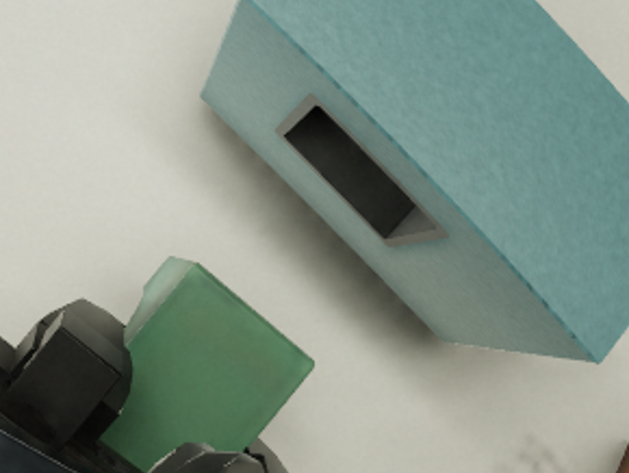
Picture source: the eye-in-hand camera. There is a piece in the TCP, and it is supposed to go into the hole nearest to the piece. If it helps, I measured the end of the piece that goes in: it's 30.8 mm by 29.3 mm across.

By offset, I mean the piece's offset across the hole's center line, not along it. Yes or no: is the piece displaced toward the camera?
Yes

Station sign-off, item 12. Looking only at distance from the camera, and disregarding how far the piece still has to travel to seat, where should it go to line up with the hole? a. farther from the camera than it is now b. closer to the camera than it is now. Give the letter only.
a

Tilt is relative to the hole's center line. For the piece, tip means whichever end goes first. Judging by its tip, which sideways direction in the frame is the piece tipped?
Left

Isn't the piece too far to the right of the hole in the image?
Yes

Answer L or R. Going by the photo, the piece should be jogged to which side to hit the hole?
L

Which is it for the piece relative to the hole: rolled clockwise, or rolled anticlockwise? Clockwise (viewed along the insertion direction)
Clockwise

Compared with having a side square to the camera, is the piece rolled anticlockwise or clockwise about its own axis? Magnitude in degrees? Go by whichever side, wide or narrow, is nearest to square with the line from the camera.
Clockwise, 14 degrees

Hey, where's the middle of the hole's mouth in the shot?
(354,178)

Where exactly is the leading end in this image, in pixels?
(239,305)

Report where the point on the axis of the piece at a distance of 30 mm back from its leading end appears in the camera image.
(138,426)

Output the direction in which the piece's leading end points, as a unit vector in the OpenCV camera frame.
[0.64, -0.77, 0.08]

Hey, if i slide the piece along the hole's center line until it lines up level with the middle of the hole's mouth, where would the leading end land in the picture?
(361,177)

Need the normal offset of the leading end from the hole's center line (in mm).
4.0 mm
